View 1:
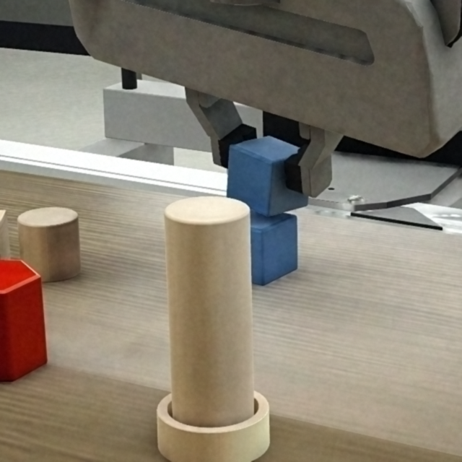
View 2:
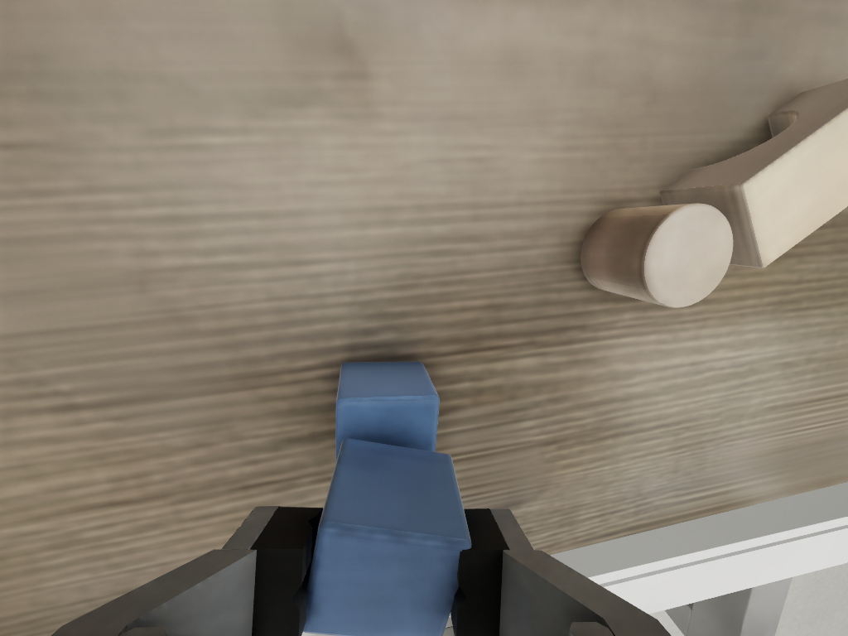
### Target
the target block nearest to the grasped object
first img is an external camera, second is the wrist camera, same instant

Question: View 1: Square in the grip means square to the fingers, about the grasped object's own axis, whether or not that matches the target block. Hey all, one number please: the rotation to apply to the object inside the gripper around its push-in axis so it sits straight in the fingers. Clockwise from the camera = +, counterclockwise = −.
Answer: -9°
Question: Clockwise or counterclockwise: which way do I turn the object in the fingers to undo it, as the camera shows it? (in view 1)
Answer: counterclockwise
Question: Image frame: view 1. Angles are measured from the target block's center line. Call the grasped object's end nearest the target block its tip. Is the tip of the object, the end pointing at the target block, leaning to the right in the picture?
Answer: No
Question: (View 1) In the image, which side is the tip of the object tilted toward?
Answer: Left
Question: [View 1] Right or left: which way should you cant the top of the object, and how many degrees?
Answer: Left, 6 degrees
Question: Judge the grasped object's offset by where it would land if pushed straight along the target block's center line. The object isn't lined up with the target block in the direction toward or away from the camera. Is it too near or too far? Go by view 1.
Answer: Too far
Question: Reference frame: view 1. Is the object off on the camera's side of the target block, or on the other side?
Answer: the other side
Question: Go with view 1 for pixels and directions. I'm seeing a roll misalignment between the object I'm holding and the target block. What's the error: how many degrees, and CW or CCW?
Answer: 9° CW
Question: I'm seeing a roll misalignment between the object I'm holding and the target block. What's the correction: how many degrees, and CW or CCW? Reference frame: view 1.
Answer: 9° CCW
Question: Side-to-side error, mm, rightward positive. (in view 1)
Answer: 5.3 mm
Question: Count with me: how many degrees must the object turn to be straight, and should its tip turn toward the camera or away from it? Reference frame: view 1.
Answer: 3 degrees, toward the camera.
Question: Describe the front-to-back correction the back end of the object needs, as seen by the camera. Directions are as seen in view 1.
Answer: Leaning away from the camera
